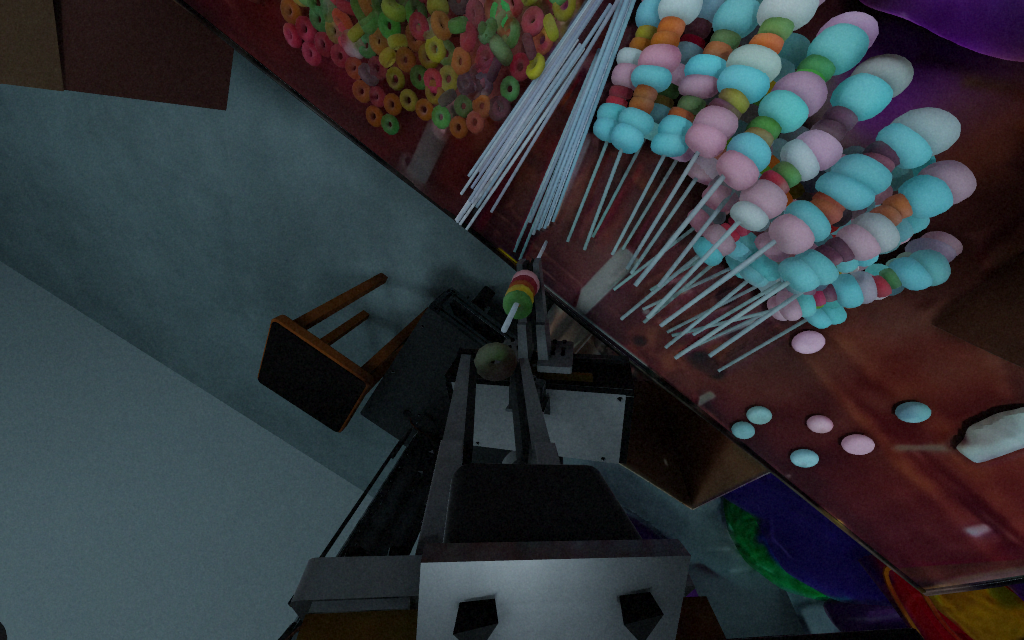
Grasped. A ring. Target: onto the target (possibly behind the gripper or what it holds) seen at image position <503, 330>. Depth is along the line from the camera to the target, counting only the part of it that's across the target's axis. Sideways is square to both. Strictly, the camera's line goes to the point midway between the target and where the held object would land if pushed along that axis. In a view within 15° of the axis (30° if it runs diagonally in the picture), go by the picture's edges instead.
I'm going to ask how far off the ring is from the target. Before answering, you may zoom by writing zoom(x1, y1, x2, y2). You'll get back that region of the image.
zoom(450, 300, 550, 400)
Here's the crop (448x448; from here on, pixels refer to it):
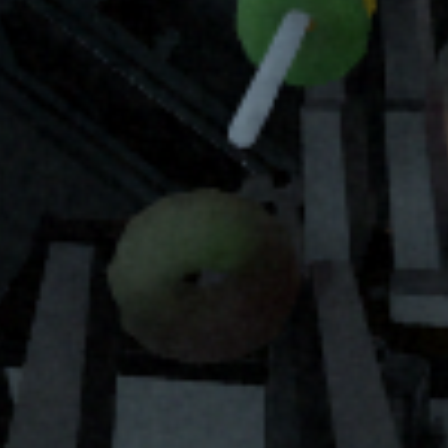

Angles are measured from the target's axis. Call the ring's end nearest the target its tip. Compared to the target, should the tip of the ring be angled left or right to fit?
Right.
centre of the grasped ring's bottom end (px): (203,252)
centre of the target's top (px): (240,136)
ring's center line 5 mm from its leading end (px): (204,285)
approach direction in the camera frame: [0.23, -0.47, 0.85]
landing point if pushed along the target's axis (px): (259,138)
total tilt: 17 degrees
